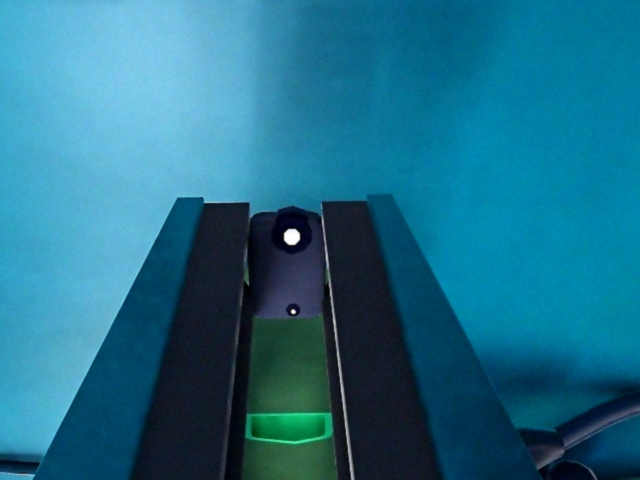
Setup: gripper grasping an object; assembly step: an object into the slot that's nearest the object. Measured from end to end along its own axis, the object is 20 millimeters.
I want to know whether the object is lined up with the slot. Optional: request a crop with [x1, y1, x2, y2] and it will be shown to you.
[90, 160, 410, 480]
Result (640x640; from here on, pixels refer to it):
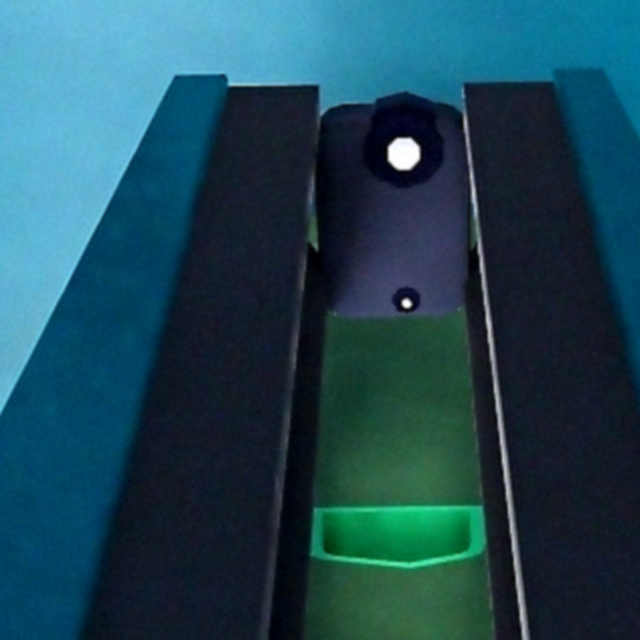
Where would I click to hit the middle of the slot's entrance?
(396, 536)
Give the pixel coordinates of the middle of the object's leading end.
(395, 311)
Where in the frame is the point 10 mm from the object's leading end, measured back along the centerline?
(394, 206)
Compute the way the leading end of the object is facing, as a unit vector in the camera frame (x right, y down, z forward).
[0.00, 0.93, 0.36]
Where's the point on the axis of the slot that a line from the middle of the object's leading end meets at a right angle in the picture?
(398, 309)
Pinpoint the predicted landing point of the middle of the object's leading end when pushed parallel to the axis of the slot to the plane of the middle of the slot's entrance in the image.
(394, 539)
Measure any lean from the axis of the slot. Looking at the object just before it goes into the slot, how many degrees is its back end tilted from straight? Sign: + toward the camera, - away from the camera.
-13°
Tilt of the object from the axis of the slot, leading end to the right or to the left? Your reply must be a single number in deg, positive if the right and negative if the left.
1
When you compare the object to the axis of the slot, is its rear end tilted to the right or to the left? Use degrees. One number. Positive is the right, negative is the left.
-1
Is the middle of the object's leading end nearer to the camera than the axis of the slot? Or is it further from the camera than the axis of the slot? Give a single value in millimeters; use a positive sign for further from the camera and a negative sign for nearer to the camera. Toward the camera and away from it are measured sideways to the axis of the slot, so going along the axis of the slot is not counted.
0
